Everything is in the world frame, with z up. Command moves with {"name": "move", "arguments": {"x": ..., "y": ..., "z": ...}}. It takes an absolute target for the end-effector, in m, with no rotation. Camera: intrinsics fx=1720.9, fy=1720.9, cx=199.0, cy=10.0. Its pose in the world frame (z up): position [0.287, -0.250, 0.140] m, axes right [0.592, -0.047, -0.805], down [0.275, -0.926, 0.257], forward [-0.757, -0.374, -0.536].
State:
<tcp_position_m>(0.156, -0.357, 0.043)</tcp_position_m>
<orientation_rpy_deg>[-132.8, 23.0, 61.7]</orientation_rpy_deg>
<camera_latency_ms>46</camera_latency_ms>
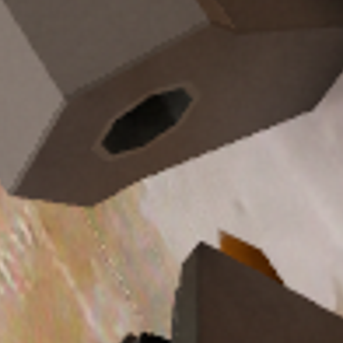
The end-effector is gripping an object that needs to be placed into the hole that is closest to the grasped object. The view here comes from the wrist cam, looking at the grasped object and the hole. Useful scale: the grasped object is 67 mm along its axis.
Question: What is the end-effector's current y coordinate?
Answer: -0.357 m
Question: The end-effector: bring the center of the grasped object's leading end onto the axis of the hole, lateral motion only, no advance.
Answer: {"name": "move", "arguments": {"x": 0.158, "y": -0.355, "z": 0.045}}
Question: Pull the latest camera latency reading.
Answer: 46 ms
